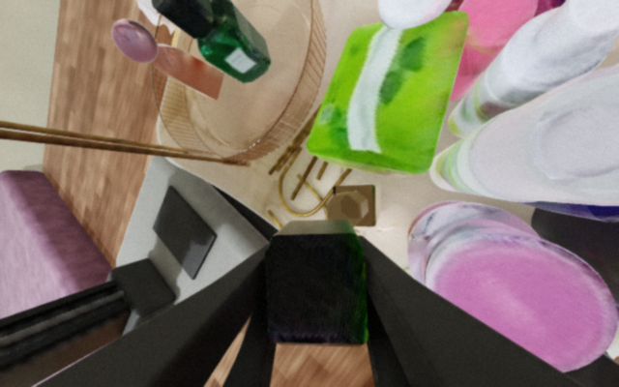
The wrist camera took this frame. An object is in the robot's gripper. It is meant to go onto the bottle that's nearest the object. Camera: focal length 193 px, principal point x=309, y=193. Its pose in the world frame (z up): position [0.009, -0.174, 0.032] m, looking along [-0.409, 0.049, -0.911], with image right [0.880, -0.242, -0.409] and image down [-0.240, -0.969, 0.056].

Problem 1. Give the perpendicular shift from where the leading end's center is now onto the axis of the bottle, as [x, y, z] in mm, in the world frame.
[4.5, 13.4, 0.0]

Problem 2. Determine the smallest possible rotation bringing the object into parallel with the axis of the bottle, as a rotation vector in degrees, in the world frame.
[-2, -19, 0]

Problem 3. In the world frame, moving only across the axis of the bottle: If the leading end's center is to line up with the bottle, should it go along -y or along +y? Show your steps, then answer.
Move right ≈ 0.8 mm, along [0.96, -0.27, 0.00]
Move down in the image ≈ -14.1 mm, along [-0.27, -0.96, 0.00]
y: 0.8 × -0.27 + -14.1 × -0.96 = 13.3 mm
Answer: +y

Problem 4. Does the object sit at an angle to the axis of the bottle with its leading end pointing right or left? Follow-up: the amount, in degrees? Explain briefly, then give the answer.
Leading end at x=319, y=255
30 mm back along its center line: x=315, y=288
If it were straight, that would be at x=283, y=290
The difference has a component of 31.0 px right
At about 3.15 px/mm, that's 31.0 / 3.15 = 9.8 mm
Its back end leans asin(9.8 / 30) = 19° that way, so its leading end points left
Answer: Left, 19°

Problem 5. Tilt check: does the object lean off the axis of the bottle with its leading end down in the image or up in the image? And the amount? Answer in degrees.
Down, 3°

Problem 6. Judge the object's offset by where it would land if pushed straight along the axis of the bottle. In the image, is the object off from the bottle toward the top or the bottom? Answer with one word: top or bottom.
bottom

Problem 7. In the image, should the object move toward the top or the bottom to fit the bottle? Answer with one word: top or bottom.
top

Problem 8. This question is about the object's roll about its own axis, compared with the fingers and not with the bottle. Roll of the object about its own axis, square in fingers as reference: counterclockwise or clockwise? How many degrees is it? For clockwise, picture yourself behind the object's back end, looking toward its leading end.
Clockwise, 1°

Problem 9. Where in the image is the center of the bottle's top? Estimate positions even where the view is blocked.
x=343, y=211

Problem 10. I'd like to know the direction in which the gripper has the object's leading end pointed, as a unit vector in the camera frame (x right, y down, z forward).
[0.09, 0.00, 1.00]

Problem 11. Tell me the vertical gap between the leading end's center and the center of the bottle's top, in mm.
38.3 mm

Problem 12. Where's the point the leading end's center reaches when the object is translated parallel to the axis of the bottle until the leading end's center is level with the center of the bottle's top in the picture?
x=341, y=233
